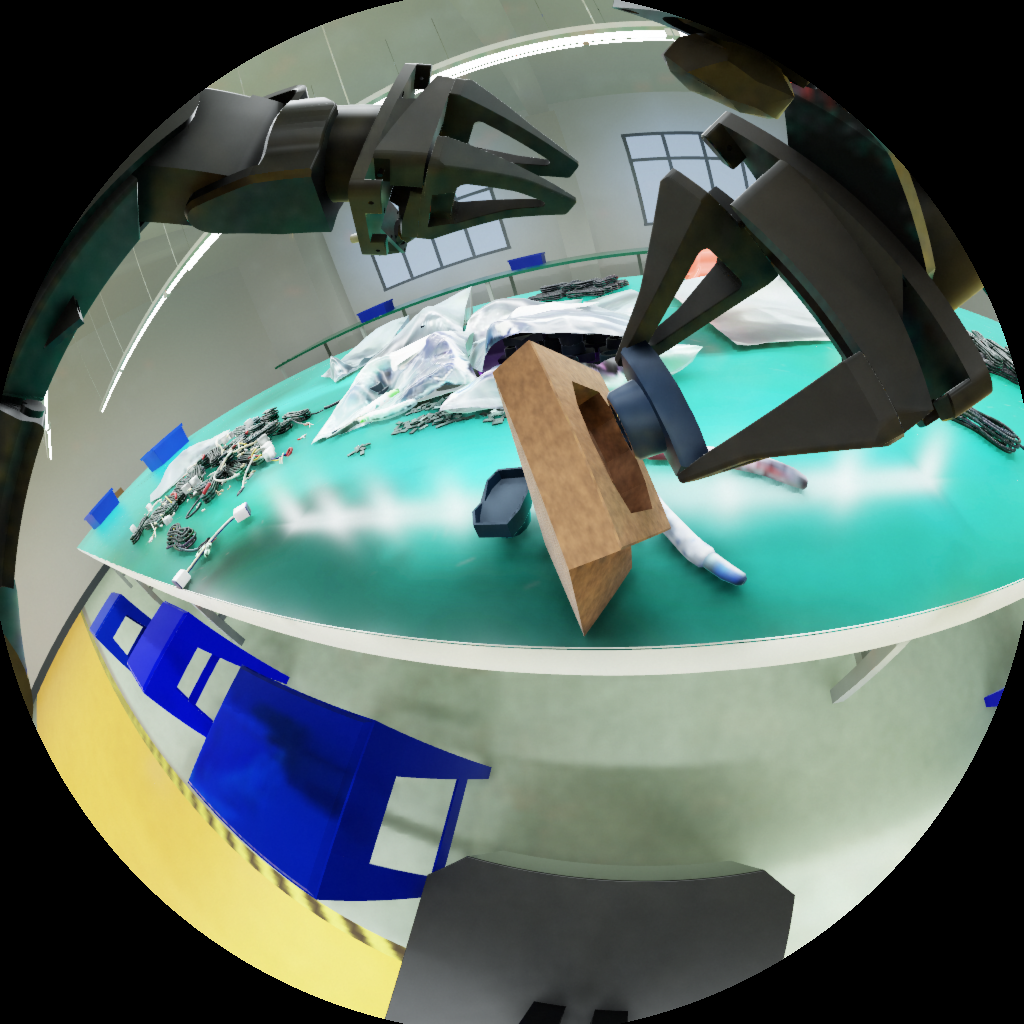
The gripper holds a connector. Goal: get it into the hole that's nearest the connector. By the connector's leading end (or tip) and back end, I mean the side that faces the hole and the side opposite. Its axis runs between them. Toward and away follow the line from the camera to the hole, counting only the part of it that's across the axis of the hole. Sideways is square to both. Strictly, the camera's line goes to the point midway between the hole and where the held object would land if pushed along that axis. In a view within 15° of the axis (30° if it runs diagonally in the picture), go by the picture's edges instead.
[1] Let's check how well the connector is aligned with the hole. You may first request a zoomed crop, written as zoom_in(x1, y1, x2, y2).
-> zoom_in(420, 230, 720, 530)
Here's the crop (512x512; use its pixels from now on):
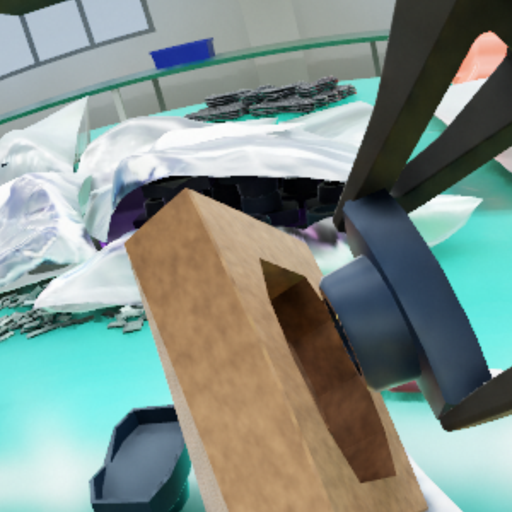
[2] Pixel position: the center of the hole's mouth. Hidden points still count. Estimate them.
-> (331, 367)
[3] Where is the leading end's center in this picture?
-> (343, 336)
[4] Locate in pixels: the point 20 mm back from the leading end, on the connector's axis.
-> (422, 301)
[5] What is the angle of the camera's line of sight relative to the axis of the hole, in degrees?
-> 70°
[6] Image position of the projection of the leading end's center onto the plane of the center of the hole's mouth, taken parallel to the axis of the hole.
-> (318, 351)
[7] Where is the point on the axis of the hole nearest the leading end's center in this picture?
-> (356, 352)
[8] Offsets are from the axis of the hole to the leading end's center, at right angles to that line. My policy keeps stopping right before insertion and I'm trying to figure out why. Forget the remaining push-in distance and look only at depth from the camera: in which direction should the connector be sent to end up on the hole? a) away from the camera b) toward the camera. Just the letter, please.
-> a
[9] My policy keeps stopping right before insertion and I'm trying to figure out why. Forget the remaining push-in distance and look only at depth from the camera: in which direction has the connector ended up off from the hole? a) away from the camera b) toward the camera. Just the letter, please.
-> b
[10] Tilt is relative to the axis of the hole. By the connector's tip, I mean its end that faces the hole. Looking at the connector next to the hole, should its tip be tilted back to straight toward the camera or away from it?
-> Its tip should be tilted back away from the camera.
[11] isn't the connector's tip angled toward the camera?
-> yes
